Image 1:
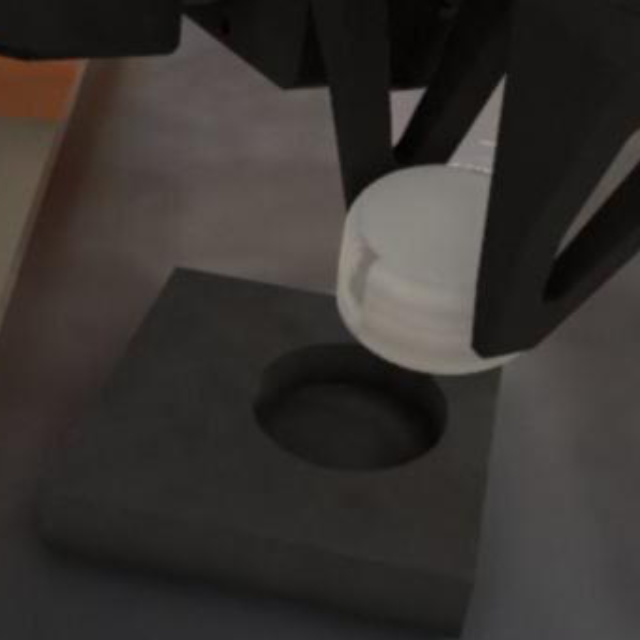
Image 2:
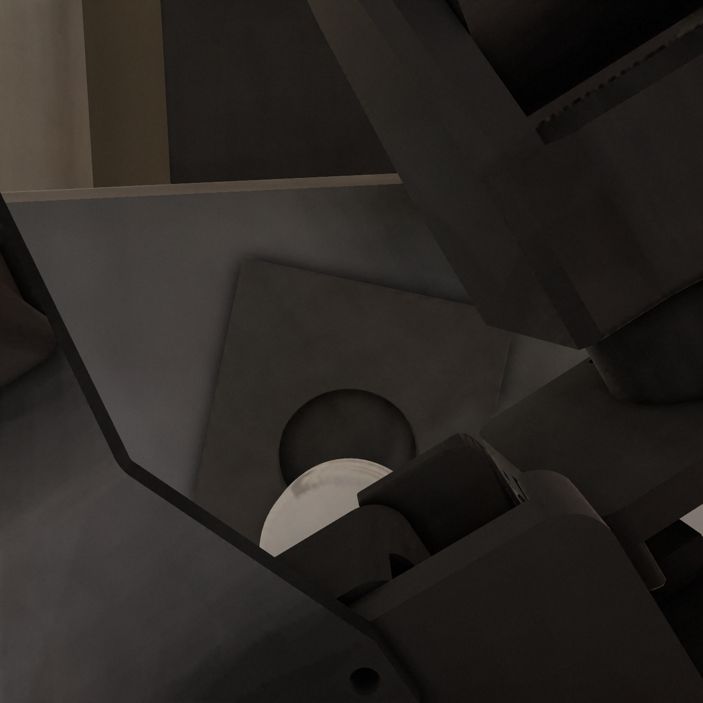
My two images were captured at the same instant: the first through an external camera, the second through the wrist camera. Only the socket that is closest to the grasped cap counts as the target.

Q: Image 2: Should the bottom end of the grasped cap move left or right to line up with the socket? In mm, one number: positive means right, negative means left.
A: 0

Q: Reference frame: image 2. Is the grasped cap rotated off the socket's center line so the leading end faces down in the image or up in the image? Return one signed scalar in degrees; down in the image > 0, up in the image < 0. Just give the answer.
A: 3

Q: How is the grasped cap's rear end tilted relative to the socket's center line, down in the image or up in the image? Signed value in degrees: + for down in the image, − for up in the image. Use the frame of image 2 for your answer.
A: -3

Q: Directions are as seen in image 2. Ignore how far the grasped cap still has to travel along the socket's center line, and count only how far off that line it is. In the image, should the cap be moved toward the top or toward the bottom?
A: Top

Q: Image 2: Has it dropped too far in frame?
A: Yes

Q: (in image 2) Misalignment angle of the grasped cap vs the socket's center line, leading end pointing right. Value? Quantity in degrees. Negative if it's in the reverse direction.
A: 9

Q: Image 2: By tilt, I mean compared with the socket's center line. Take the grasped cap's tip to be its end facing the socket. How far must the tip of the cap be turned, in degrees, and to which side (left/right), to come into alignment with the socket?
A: 9 degrees, left
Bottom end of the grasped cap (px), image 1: (439, 301)
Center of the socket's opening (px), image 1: (350, 402)
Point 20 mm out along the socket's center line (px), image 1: (359, 327)
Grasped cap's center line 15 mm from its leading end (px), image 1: (447, 245)
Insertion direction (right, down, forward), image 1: [-0.09, 0.79, 0.60]
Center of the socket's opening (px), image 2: (348, 460)
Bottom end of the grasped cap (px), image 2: (351, 537)
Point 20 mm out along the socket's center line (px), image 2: (350, 473)
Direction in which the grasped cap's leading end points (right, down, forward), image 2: [0.14, 0.03, 0.99]
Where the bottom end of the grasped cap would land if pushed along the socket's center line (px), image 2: (348, 512)
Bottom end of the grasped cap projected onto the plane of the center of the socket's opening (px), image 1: (421, 407)

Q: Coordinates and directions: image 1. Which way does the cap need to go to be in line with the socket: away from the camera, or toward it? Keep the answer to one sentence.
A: It needs to go toward the camera.

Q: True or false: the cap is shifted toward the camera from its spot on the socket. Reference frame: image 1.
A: False

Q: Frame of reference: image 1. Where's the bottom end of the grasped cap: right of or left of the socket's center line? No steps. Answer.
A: Right

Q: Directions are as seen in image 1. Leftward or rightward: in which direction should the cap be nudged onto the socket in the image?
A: Leftward
